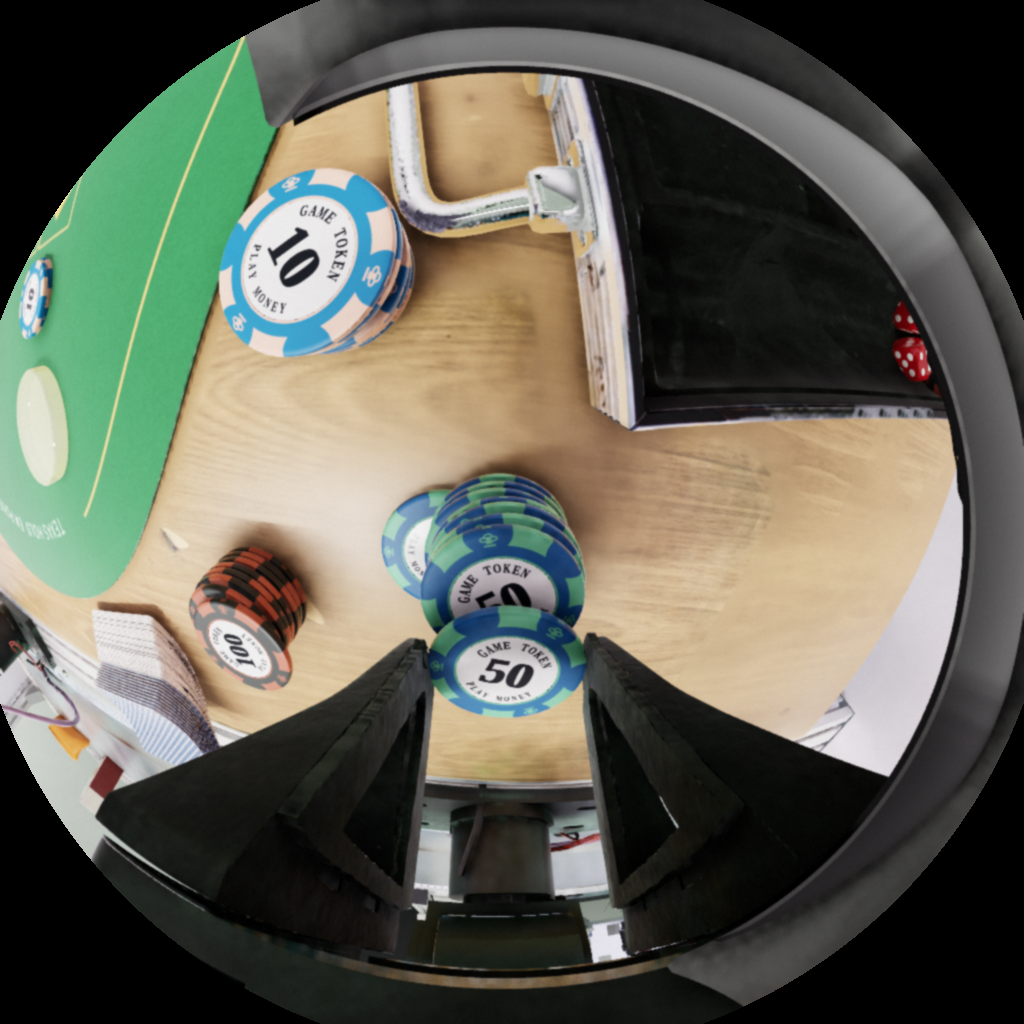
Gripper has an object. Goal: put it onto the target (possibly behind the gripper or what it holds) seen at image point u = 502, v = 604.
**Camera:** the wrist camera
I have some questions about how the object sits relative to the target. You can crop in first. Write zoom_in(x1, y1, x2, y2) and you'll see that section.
zoom_in(210, 440, 600, 830)
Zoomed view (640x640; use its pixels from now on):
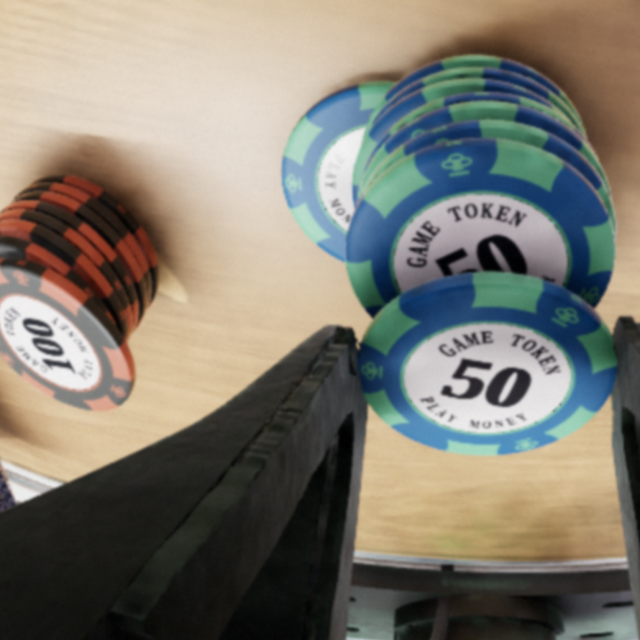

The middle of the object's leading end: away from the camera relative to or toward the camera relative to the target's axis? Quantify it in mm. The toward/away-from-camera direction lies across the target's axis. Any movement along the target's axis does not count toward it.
Away, 16.5 mm

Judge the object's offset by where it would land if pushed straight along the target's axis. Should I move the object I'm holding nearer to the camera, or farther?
I should move it nearer.

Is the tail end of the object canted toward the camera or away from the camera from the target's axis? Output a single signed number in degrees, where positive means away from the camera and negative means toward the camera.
-1

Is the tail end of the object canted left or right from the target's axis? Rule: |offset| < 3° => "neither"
neither

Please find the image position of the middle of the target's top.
(480, 270)

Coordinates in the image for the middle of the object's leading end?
(487, 368)

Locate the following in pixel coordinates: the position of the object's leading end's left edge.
(360, 368)

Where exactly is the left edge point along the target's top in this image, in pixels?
(343, 271)

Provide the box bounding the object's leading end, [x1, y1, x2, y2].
[359, 269, 614, 443]

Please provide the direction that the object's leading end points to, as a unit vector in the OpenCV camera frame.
[-0.03, -0.40, 0.92]

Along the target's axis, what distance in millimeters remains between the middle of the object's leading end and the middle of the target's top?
4.3 mm

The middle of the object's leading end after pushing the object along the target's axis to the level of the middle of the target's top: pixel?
(486, 349)

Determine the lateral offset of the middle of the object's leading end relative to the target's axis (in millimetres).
16.6 mm
